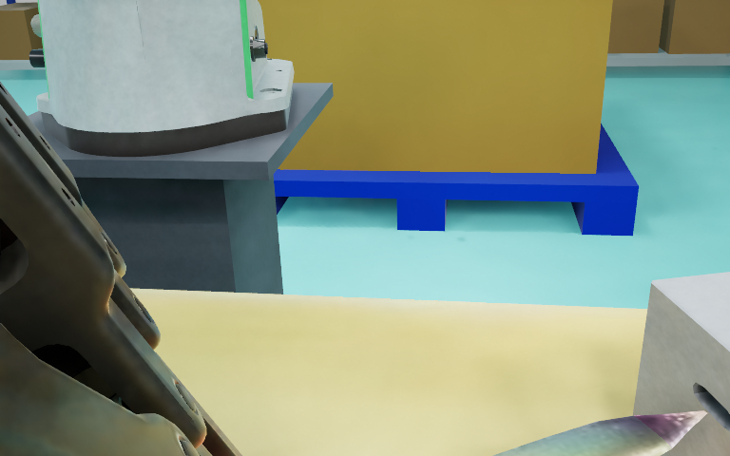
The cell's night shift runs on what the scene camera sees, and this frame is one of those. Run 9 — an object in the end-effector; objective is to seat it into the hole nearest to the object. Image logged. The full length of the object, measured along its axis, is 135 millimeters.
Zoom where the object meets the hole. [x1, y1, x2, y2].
[510, 236, 730, 456]
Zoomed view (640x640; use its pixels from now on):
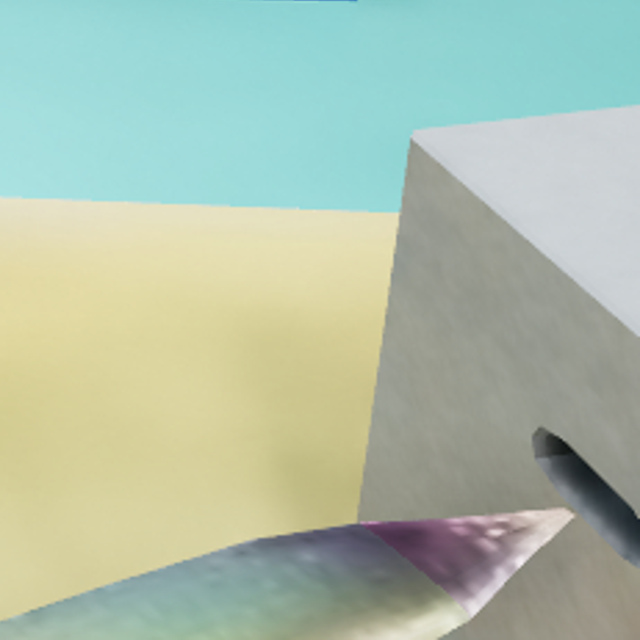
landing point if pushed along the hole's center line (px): [590, 509]
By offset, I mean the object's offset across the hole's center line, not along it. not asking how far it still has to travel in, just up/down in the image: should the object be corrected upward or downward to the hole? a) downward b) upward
b
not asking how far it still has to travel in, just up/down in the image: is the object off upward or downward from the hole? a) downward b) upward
a
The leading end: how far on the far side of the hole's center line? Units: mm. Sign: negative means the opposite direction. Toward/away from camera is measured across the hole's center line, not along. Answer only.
0.6
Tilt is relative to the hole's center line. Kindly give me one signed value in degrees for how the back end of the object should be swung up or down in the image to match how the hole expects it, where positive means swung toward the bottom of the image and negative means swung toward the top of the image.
-9.2°
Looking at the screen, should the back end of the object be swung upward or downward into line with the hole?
upward
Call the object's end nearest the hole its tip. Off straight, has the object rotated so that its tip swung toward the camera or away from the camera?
Away from the camera
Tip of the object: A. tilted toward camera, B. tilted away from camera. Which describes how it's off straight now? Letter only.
B
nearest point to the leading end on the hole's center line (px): [571, 500]
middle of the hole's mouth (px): [592, 497]
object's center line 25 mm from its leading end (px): [297, 609]
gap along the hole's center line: 1.7 mm
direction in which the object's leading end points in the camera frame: [0.92, -0.19, 0.33]
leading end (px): [570, 512]
